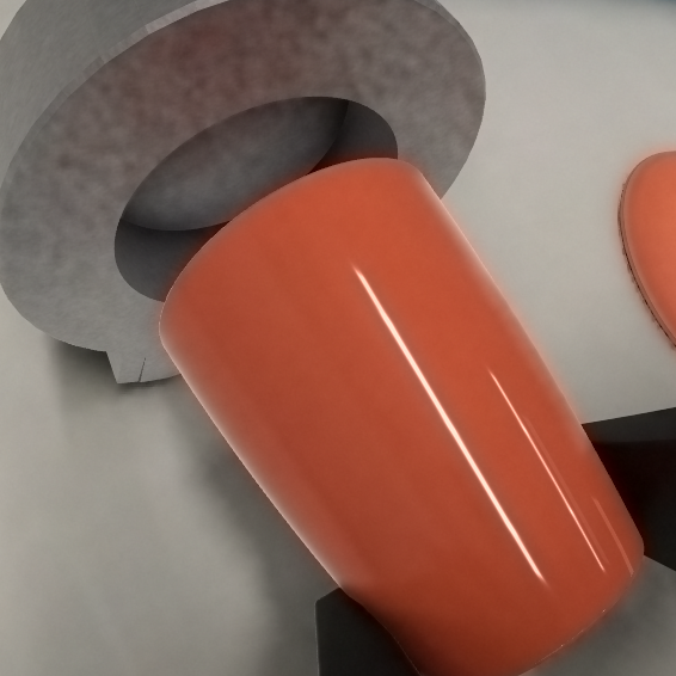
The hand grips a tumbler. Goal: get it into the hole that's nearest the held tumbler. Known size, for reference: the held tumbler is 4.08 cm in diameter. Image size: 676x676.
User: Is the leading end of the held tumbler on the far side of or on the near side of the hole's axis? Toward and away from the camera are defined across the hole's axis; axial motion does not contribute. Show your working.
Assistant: Leading end at (299, 271), hole at (263, 216)
Gap along the axis ≈ 12.6 mm
Pushed straight in, it lands at (263, 201)
Its miss has a component of 13.6 px to the near side
Scale that way ≈ 3.75 px/mm
Offset = 13.6 / 3.75 = 3.6 mm
So: Near side

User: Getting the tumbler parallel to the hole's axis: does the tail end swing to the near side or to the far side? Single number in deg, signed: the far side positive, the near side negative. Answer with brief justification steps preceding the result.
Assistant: If it were straight, the tumbler would be seen about 64° from end-on
It's seen about 66° from end-on
Its tail end leans 66 - 64 = 2° to the far side, so its leading end points to the near side
So: -2
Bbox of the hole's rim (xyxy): [114, 96, 397, 304]
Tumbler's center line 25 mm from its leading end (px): (407, 429)
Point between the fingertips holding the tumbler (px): (459, 526)
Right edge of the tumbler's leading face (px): (425, 192)
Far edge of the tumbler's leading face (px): (322, 316)
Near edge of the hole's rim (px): (215, 123)
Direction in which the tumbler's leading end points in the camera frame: [-0.55, -0.78, 0.29]
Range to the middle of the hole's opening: 8.4 cm
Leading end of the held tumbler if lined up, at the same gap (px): (298, 284)
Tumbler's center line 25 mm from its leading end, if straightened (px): (390, 438)
